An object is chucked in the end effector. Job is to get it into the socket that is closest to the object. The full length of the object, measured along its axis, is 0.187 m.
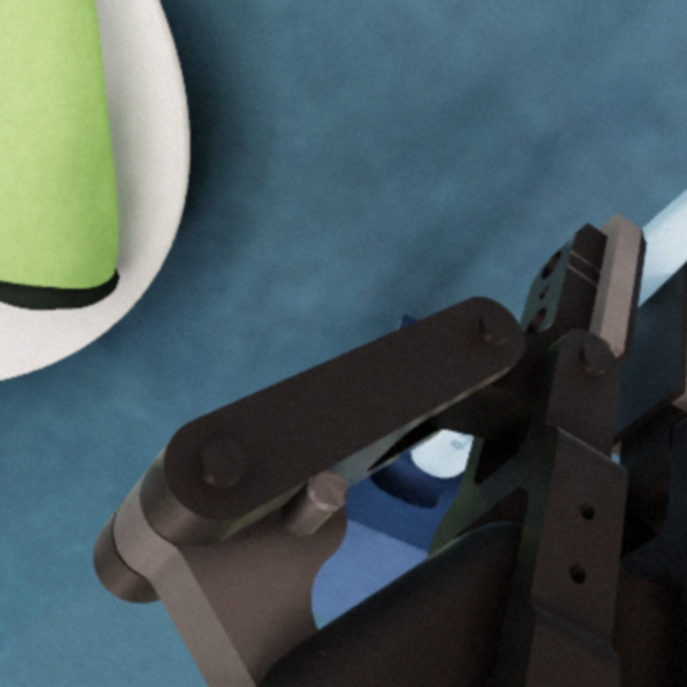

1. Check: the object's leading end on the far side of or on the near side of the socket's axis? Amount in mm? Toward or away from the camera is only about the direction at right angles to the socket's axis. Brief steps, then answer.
Leading end at (423, 466), socket at (406, 481)
Gap along the axis ≈ 1.6 mm
Pushed straight in, it lands at (421, 471)
Its miss has a component of 16.5 px to the far side
Scale that way ≈ 2.86 px/mm
Offset = 16.5 / 2.86 = 5.8 mm
So: far side, 5.8 mm
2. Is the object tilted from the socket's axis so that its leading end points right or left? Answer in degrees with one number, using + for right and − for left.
-14
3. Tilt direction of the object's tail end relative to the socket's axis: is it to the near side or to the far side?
near side
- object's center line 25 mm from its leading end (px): (475, 421)
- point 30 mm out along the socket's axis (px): (452, 397)
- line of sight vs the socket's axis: 46°
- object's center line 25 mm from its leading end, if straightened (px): (461, 397)
